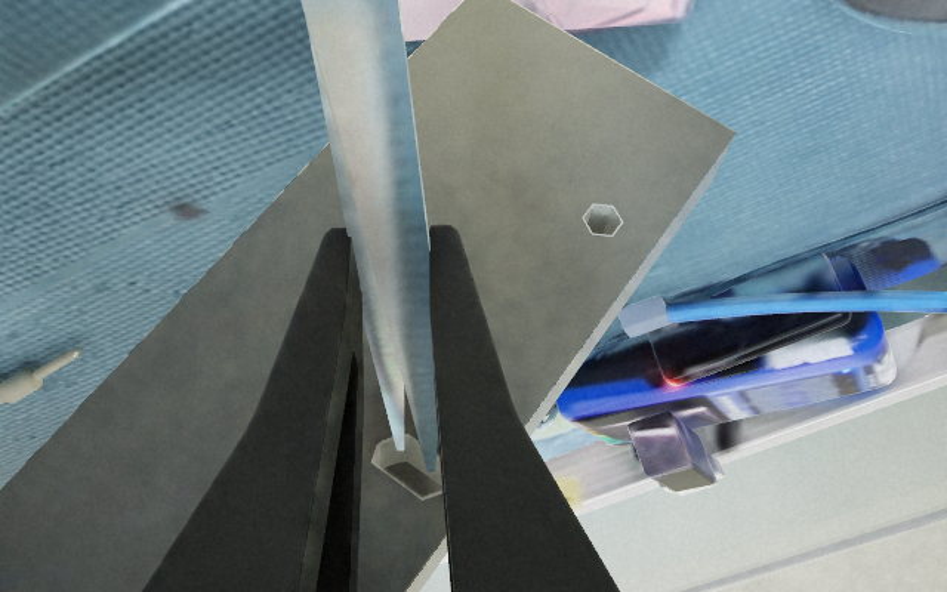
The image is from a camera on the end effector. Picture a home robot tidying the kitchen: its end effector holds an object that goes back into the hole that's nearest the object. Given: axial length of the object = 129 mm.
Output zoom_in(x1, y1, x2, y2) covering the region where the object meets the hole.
zoom_in(340, 350, 500, 510)
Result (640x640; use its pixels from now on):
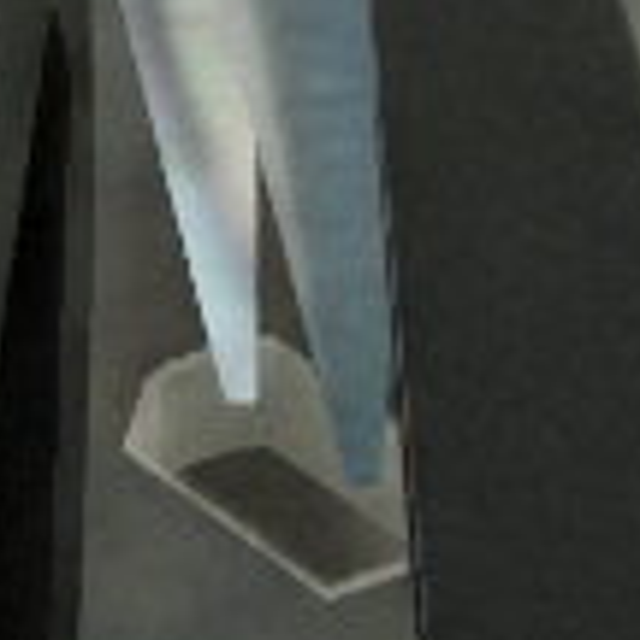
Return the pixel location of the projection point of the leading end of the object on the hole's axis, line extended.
[304, 432]
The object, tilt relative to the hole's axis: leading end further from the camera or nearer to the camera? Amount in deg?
0.8 deg nearer
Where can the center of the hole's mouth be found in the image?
[300, 466]
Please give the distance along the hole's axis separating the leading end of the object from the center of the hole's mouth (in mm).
5.5
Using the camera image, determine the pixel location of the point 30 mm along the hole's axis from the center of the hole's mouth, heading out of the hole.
[319, 254]
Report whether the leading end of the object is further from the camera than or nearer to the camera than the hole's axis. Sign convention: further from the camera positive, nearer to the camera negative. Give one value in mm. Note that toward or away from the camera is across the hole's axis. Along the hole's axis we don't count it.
-0.1
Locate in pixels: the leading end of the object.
[303, 434]
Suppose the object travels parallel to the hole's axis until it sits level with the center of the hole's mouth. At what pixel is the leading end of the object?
[300, 469]
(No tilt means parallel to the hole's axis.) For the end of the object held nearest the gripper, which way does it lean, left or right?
left
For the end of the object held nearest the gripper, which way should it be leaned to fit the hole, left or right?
right
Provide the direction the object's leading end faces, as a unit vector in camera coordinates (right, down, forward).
[0.00, 0.46, 0.89]
